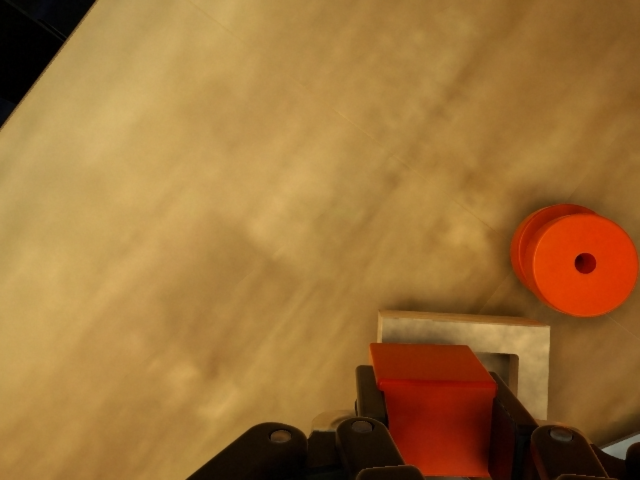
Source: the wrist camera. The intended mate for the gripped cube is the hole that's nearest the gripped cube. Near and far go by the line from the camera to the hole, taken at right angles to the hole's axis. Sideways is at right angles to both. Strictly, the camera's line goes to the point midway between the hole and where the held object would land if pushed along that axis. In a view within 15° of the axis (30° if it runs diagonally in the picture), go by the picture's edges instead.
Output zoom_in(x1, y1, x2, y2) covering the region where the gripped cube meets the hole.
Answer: zoom_in(270, 110, 640, 480)
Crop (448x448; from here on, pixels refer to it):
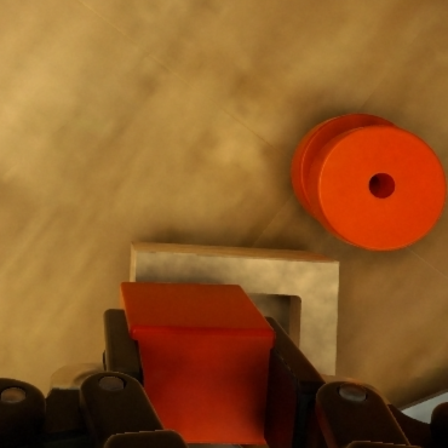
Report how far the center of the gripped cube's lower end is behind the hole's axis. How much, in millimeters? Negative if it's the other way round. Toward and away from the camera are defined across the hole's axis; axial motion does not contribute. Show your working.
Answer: Leading end at [178, 331], hole at [229, 352]
Gap along the axis ≈ 4.5 mm
Pushed straight in, it lands at [176, 327]
Its miss has a component of 47.5 px toward the viewer
Scale that way ≈ 3.57 px/mm
Offset = 47.5 / 3.57 = 13.3 mm
=> -13.3
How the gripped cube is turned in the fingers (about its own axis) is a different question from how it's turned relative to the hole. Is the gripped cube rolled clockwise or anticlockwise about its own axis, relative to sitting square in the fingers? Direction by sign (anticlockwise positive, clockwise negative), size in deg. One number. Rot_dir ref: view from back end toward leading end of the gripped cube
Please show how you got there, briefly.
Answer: Across its leading end, its midline runs from [118, 329] to [237, 332]
Square in the fingers, that would run from [118, 328] to [237, 333]
So it's rolled about 1° anticlockwise
=> 1
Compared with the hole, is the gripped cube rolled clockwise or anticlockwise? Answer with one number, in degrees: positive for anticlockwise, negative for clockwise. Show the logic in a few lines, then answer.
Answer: Across its leading end, its midline runs from [118, 329] to [237, 332]
Matched to the hole, that would run from [118, 328] to [237, 333]
So it's rolled about 1° anticlockwise
=> 1
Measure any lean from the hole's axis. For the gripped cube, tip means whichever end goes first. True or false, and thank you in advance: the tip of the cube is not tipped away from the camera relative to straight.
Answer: True
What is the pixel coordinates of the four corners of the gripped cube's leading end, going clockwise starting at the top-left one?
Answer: [119, 280], [240, 283], [235, 381], [116, 377]
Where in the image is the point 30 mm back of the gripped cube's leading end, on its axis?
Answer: [198, 382]
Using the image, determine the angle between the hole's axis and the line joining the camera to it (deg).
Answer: 18 deg
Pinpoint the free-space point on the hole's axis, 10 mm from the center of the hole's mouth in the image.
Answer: [236, 362]
